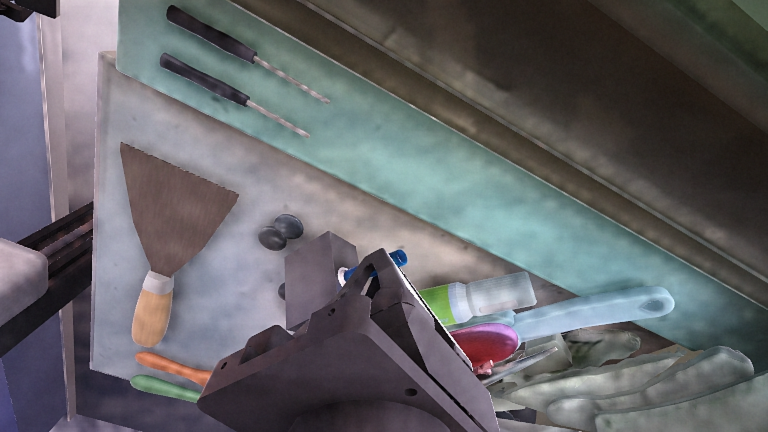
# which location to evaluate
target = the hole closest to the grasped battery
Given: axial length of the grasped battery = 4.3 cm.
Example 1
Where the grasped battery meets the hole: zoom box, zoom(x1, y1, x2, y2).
zoom(290, 240, 390, 340)
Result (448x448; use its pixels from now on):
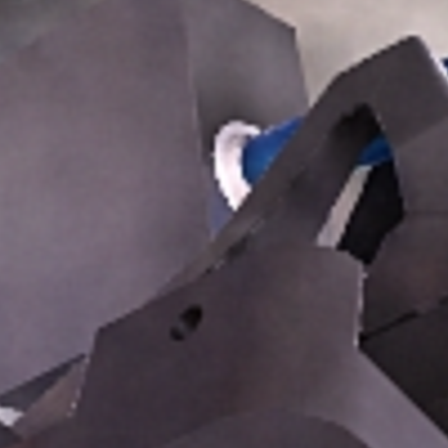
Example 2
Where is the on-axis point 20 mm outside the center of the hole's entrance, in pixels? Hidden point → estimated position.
(368, 122)
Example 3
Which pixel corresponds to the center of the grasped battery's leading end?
(261, 169)
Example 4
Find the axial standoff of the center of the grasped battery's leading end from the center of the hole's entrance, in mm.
2.0
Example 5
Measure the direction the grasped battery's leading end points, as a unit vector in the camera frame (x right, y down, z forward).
[-0.80, 0.38, 0.46]
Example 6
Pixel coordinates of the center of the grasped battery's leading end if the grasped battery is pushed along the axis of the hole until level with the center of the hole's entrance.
(250, 175)
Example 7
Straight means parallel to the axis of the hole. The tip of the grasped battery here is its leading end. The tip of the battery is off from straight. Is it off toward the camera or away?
away
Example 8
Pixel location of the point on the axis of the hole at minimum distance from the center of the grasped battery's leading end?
(269, 174)
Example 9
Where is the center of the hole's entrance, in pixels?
(258, 180)
